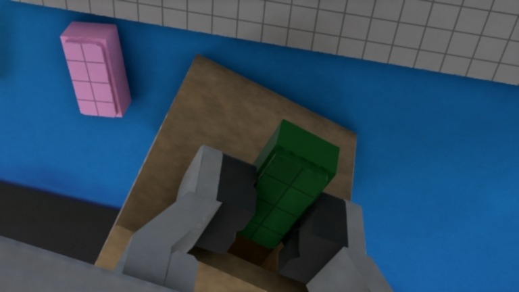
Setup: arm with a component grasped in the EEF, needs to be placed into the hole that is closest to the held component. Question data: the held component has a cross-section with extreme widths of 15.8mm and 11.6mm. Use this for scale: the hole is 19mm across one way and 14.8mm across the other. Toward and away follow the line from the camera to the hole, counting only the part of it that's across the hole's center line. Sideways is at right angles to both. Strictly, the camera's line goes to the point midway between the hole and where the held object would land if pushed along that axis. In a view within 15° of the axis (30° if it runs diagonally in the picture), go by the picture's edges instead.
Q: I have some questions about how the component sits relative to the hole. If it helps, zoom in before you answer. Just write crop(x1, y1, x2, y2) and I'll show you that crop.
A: crop(150, 62, 380, 292)
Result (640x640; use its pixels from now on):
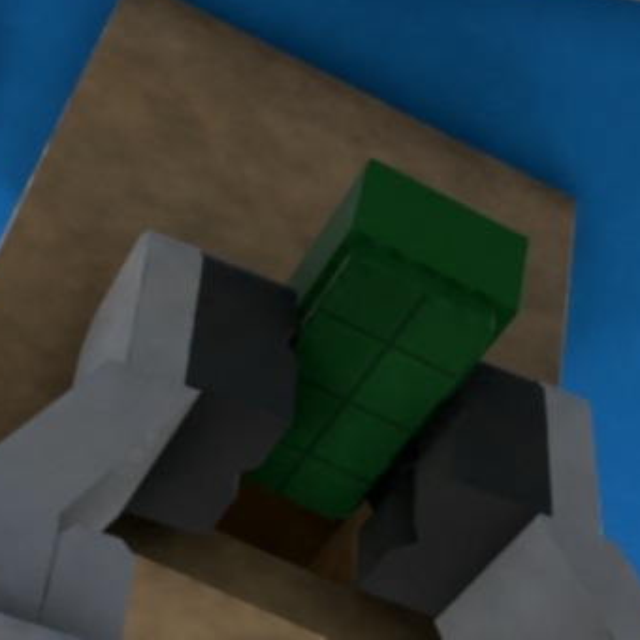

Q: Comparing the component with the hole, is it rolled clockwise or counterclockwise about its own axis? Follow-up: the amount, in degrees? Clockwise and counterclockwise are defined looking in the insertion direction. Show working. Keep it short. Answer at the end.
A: Across its leading end, its midline runs from (207, 421) to (354, 492)
Matched to the hole, that would run from (207, 422) to (355, 490)
So it's rolled about 1° clockwise
Final answer: 1° clockwise

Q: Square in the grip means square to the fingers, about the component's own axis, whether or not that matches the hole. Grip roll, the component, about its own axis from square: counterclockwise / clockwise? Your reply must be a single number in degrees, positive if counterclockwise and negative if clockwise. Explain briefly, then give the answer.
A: Across its leading end, its midline runs from (207, 421) to (354, 492)
Square in the fingers, that would run from (205, 430) to (356, 483)
So it's rolled about 8° clockwise
Final answer: -8

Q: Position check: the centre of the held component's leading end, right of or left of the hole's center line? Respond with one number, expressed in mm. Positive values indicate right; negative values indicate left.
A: -2.4

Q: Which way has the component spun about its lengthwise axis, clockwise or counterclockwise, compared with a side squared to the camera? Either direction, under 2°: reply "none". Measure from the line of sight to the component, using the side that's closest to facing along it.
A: Counterclockwise

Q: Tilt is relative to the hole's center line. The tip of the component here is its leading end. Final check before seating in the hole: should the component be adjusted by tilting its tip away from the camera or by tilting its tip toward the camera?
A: It should be adjusted by tilting its tip 2° away from the camera.

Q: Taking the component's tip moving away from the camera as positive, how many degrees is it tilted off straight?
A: -2°

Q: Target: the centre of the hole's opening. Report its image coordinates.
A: (285, 493)

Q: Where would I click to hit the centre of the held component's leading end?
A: (281, 457)

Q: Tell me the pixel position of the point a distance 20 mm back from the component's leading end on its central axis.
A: (378, 327)

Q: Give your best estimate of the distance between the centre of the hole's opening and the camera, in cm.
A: 16.4 cm

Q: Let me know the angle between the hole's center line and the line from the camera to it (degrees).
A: 42

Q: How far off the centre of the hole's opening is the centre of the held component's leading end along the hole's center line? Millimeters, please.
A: 3.0 mm

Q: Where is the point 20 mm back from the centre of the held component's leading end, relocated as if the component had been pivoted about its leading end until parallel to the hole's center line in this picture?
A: (377, 332)

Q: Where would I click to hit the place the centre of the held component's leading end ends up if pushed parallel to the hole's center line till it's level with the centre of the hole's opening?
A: (268, 473)
